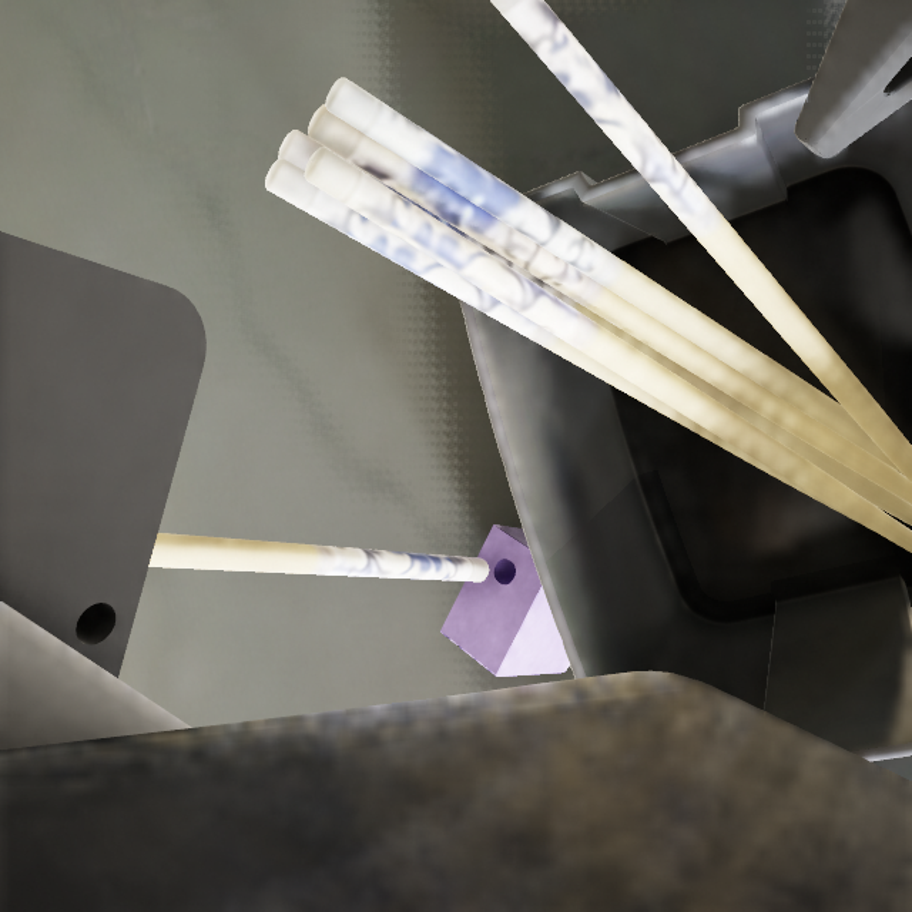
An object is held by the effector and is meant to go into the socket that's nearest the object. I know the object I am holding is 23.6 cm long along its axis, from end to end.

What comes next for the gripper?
Shift the object 7.4 mm nearer to the camera. Then slide it straight in.
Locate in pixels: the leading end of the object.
(480, 570)
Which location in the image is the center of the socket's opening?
(504, 571)
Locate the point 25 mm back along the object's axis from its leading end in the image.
(432, 566)
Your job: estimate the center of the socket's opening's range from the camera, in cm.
31.2 cm
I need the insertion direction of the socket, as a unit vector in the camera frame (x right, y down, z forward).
[0.58, 0.14, 0.80]
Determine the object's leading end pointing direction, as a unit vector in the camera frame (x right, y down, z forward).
[0.59, 0.13, 0.80]
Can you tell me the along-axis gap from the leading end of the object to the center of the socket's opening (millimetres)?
2.4
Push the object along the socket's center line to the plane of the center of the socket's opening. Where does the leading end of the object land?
(485, 570)
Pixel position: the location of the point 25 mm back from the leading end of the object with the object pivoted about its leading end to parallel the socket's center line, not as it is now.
(433, 565)
